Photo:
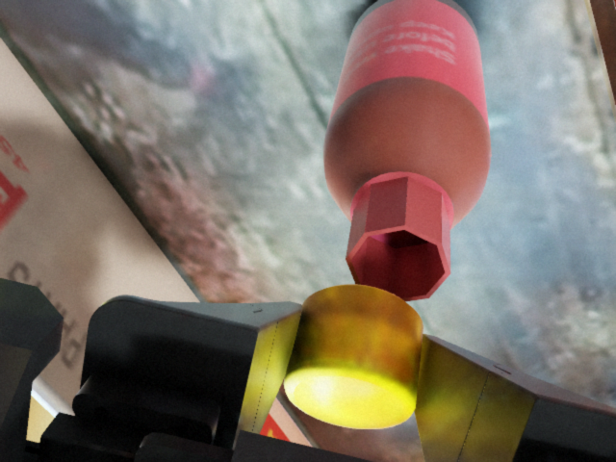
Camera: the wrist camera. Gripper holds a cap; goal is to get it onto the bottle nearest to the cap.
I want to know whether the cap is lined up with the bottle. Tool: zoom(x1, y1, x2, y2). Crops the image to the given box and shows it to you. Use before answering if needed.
zoom(250, 160, 510, 420)
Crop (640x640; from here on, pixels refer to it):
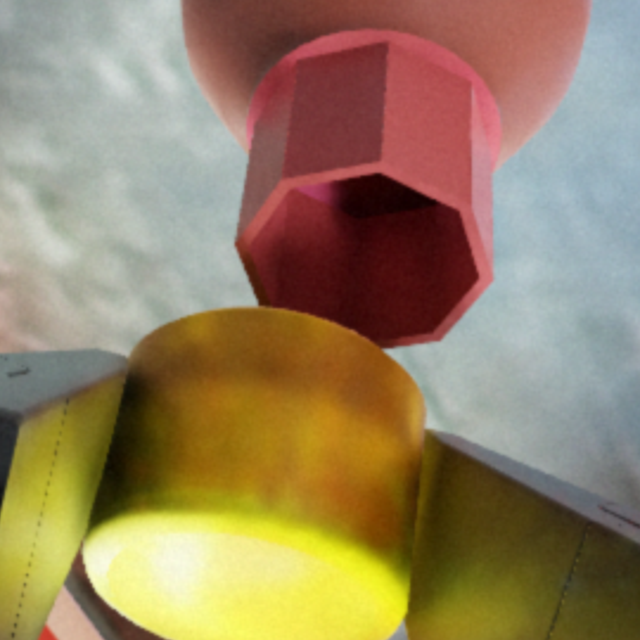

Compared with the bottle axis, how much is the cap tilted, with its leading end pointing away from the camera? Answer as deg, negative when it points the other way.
-12

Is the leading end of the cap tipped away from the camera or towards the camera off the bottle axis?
Towards

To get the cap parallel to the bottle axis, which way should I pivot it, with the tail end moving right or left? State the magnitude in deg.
Right, 3 degrees

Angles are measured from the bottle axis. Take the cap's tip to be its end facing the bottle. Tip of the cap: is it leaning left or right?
Right.

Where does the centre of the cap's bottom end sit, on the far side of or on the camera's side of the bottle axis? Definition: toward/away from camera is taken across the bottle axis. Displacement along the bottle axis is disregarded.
Far side
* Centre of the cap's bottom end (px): (275, 384)
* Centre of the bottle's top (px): (363, 262)
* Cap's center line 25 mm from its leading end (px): (241, 587)
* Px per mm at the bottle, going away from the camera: 6.8
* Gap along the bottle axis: 8.0 mm
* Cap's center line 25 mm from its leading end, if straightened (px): (254, 560)
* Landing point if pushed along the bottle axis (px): (281, 335)
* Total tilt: 12 degrees
